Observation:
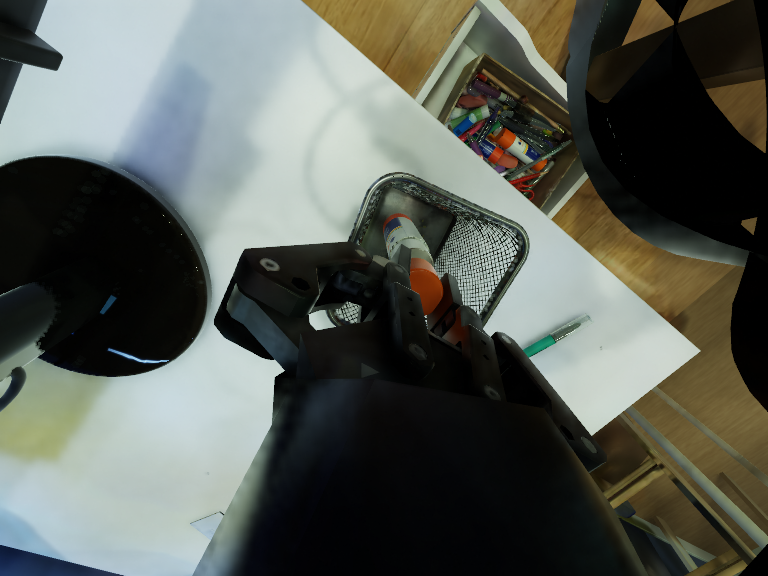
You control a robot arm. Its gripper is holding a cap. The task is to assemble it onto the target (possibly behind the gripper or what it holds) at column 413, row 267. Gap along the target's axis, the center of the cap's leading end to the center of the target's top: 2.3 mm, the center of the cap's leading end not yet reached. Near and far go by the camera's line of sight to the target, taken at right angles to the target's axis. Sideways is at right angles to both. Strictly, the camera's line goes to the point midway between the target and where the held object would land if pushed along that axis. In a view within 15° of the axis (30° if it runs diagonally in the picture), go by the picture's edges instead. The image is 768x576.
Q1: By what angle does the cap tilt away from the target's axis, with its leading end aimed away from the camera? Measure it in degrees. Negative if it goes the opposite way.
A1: 7
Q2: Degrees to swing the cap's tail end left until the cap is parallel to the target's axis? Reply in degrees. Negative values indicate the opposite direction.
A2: -1
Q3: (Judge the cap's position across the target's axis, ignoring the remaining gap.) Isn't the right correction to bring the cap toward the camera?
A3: Yes
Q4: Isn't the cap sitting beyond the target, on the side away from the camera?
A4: Yes
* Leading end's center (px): (413, 280)
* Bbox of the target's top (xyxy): [393, 247, 433, 285]
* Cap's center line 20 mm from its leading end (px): (416, 290)
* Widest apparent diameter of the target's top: 40 px
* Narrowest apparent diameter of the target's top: 37 px
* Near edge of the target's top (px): (407, 249)
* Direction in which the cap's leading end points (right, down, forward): [0.01, -0.31, 0.95]
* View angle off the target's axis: 22 deg
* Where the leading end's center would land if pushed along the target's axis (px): (413, 278)
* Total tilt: 7 deg
